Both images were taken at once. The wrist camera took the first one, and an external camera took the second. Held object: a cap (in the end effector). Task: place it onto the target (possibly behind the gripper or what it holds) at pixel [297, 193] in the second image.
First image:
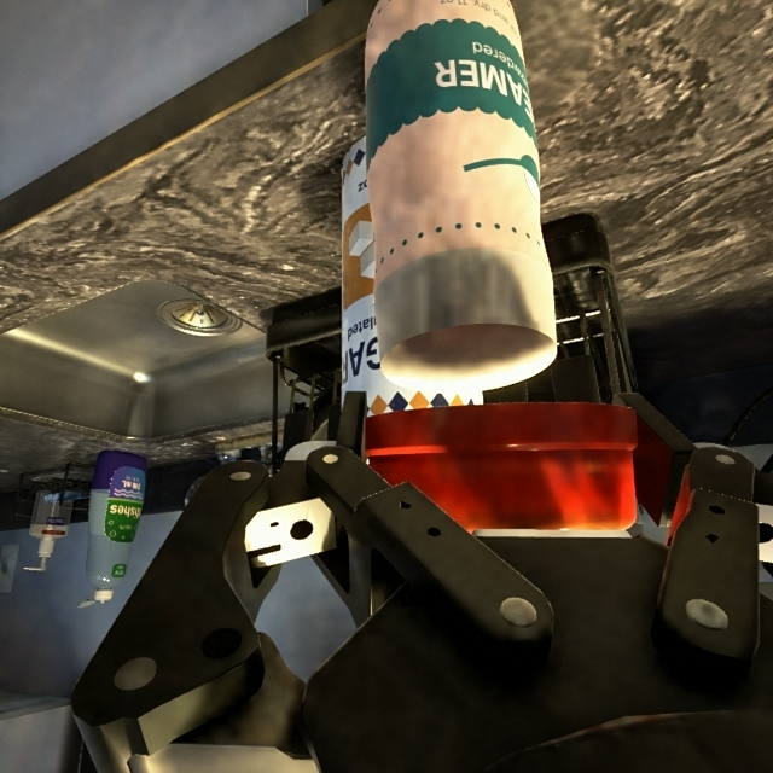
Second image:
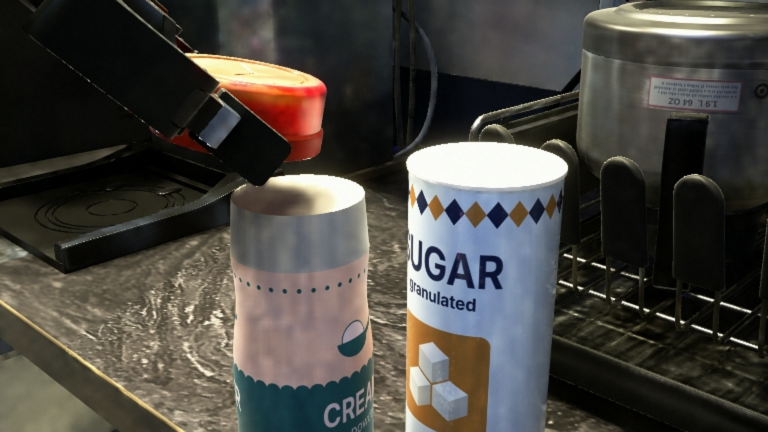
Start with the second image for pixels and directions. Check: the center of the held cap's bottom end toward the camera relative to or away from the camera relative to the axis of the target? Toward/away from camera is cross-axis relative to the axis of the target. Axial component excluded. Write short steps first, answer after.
The second image: leading end at [236, 137], target at [297, 193]
The first image: leading end at [492, 417], target at [466, 363]
Let g be the gap along the axis, d the offset away from the second image's camera, and s the offset to the right in the second image
s ≈ -26.6 mm
In the second image it looks 25.6 mm out along the axis: 0.95 g + 0.31 d + 0.01 s = 25.6
In the first image it looks 6.0 mm across the axis (right is positive): 0.94 d - 0.34 s = 6.0
Solving: g = 28.3 mm, d = -3.2 mm
=> toward

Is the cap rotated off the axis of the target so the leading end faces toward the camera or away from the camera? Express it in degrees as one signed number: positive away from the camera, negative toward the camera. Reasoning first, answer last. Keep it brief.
If it were straight, the cap would be seen about 76° from end-on
It's seen about 77° from end-on
Its tail end leans 77 - 76 = 1° away from the camera, so its leading end points toward the camera
=> -1

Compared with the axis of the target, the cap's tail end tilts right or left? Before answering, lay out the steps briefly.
Leading end at [236, 137]
30 mm back along its center line: [244, 70]
If it were straight, that would be at [231, 69]
The difference has a component of 12.8 px right
At about 2.34 px/mm, that's 12.8 / 2.34 = 5.5 mm
Its tail end leans asin(5.5 / 30) = 11° that way, so its leading end points left
=> right

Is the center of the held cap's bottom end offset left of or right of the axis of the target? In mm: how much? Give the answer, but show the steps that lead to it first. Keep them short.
Leading end at [236, 137], target at [297, 193]
Gap along the axis ≈ 28.3 mm
Pushed straight on, it lands at [239, 197]
Its miss has a component of 58.4 px left
Scale that way ≈ 2.19 px/mm
Offset = 58.4 / 2.19 = 26.7 mm
=> left, 26.7 mm
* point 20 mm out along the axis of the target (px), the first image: [471, 417]
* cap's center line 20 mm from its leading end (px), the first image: [495, 487]
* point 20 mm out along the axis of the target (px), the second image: [296, 151]
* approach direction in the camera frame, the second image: [0.00, 0.94, 0.34]
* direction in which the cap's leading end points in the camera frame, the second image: [-0.18, 0.94, 0.29]
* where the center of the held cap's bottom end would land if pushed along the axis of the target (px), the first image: [483, 330]
